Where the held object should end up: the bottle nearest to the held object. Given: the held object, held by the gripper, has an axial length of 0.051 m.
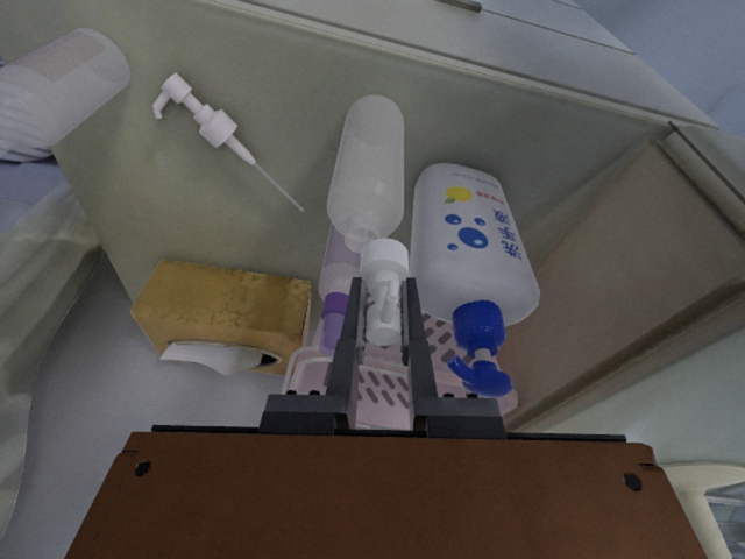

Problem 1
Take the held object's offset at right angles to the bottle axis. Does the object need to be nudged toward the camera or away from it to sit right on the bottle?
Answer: Toward it

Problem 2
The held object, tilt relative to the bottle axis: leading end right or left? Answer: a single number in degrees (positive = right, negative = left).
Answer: -2

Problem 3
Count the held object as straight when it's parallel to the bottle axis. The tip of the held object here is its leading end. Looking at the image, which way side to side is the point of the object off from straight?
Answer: Left
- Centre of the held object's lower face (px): (384, 254)
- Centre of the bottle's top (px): (363, 224)
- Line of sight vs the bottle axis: 42°
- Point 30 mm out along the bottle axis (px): (359, 263)
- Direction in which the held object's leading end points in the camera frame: [0.02, -0.74, 0.67]
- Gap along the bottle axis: 21 mm
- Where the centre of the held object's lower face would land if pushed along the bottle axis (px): (385, 228)
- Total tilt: 3°
